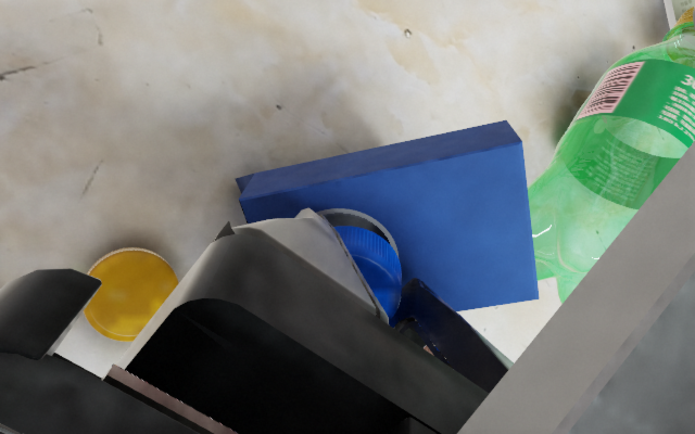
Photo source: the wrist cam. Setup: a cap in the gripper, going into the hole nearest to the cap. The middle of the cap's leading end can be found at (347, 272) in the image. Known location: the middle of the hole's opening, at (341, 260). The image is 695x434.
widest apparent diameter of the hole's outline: 105 px
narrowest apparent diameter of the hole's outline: 90 px
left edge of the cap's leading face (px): (293, 265)
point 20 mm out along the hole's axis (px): (334, 301)
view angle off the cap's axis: 34 deg
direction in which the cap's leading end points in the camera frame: [0.05, -0.46, 0.89]
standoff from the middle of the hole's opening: 6.9 mm
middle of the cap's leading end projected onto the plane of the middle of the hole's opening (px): (348, 260)
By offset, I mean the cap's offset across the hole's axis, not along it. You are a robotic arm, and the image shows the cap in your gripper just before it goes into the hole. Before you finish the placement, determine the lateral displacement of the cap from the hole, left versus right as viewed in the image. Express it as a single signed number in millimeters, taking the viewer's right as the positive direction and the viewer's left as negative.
+2.2 mm
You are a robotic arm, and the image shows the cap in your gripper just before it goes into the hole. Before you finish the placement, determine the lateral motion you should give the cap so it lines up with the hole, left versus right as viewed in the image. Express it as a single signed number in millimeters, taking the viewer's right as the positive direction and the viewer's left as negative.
-2.2 mm
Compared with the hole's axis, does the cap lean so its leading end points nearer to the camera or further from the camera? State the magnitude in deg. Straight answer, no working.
nearer, 1 deg
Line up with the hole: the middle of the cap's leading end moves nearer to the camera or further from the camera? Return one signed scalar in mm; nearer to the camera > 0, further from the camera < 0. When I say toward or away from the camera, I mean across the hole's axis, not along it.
-0.6
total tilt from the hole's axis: 2 deg
